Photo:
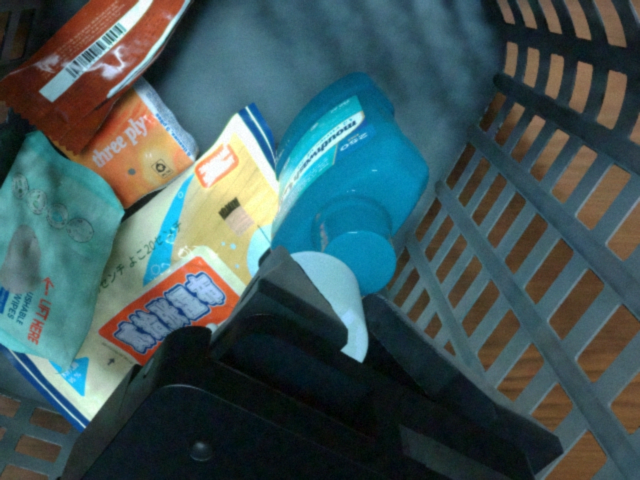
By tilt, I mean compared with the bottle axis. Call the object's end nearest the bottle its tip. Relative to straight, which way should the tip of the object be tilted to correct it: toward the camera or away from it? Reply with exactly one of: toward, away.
away
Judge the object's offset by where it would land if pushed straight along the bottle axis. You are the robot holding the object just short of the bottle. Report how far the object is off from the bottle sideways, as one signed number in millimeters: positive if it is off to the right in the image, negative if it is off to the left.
-18 mm
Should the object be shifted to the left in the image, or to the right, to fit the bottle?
It should be shifted to the right.
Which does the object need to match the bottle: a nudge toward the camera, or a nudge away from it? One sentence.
It needs a nudge toward the camera.
